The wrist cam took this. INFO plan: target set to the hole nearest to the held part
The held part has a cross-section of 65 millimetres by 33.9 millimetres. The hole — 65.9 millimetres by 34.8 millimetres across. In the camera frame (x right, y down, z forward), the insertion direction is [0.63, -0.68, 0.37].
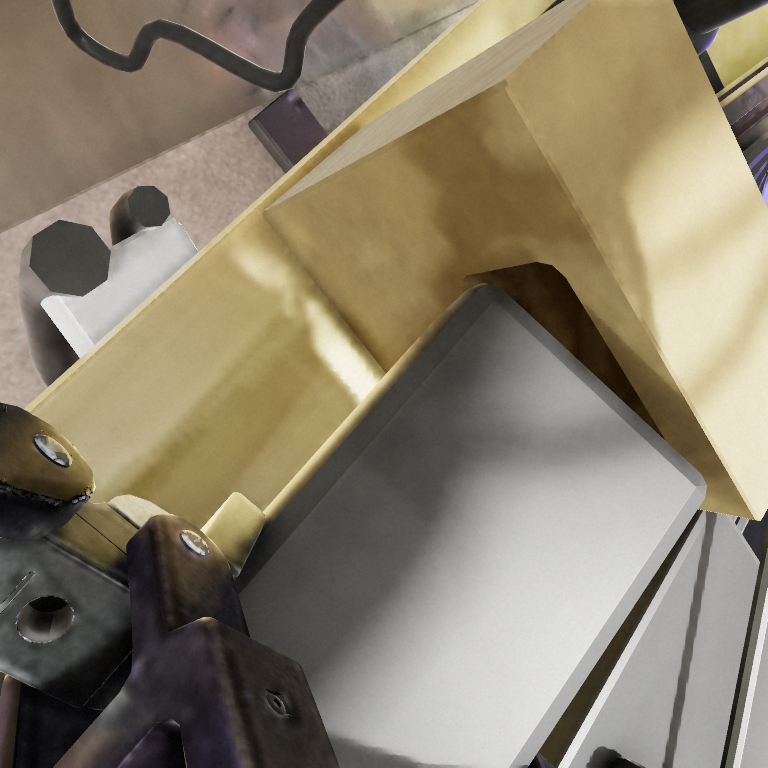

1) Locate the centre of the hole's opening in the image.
(568, 375)
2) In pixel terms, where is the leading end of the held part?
(569, 390)
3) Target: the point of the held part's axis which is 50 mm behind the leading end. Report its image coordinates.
(430, 568)
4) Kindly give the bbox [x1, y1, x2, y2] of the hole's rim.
[452, 258, 687, 475]
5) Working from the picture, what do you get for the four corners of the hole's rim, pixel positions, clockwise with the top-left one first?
(452, 278), (554, 258), (687, 475), (578, 459)
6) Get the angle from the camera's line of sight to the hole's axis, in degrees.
58°
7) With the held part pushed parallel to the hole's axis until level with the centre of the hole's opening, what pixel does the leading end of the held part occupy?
(594, 358)
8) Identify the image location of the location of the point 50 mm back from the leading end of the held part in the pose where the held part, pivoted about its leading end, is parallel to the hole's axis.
(433, 565)
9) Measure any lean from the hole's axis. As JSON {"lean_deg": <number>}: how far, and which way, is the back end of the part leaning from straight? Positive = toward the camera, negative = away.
{"lean_deg": -5}
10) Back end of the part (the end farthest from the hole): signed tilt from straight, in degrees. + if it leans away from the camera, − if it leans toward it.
5°
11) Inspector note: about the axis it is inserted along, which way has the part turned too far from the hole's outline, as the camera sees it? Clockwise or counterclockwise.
counterclockwise
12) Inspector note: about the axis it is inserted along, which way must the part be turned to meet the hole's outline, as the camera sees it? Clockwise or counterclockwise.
clockwise
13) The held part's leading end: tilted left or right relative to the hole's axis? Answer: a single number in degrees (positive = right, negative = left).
0
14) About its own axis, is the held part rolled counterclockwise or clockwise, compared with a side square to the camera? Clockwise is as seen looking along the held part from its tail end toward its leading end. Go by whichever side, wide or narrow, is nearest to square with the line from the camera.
Clockwise
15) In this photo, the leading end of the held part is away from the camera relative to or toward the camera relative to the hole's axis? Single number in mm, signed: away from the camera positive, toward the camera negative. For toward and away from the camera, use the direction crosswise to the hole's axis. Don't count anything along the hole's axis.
-12
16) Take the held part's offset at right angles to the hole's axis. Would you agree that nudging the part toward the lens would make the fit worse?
Yes
